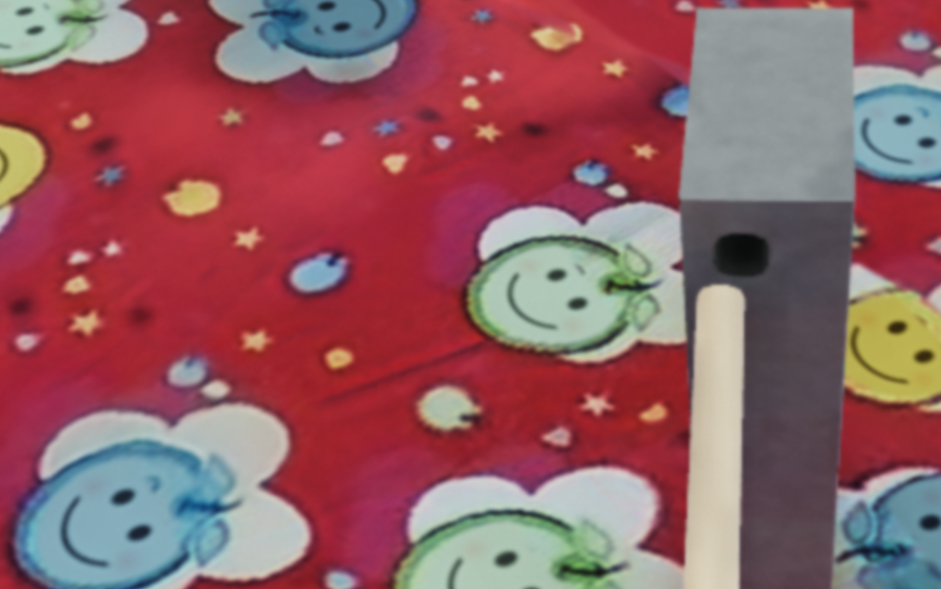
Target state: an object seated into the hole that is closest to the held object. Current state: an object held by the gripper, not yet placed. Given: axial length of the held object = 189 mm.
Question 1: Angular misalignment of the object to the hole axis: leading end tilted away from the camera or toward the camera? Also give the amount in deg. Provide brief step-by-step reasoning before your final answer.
If it were straight, the object would be seen about 43° from end-on
It's seen about 42° from end-on
Its tail end leans 43 - 42 = 1° toward the camera, so its leading end points away from the camera
Answer: 1° away

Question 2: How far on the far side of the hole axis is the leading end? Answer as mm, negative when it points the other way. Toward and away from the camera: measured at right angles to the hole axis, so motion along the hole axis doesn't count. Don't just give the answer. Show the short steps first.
Leading end at (720, 299), hole at (741, 255)
Gap along the axis ≈ 10.1 mm
Pushed straight in, it lands at (725, 232)
Its miss has a component of 21.8 px toward the camera
Scale that way ≈ 7.42 px/mm
Offset = 21.8 / 7.42 = 2.9 mm
Answer: -2.9

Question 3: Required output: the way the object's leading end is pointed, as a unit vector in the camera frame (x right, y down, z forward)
[0.04, -0.77, 0.64]

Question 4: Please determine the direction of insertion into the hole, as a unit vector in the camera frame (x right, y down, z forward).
[0.06, -0.78, 0.63]

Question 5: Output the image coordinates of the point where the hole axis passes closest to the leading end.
(737, 322)
